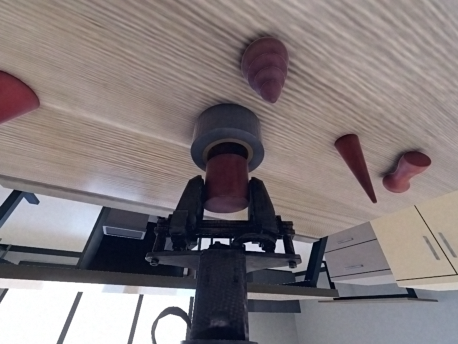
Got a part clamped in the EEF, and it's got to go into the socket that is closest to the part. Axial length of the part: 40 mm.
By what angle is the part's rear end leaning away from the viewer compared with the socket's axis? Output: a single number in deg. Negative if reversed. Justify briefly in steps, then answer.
If it were straight, the part would be seen about 52° from end-on
It's seen about 56° from end-on
Its rear end leans 56 - 52 = 4° away from the viewer, so its leading end points toward the viewer
Answer: 4
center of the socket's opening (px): (227, 156)
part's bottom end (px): (226, 165)
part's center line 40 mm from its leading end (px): (225, 205)
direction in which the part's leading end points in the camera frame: [0.02, -0.85, 0.53]
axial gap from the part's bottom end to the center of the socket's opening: 8.2 mm
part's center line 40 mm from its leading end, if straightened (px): (225, 204)
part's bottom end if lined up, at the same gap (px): (227, 163)
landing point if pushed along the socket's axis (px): (227, 159)
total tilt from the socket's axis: 4 deg
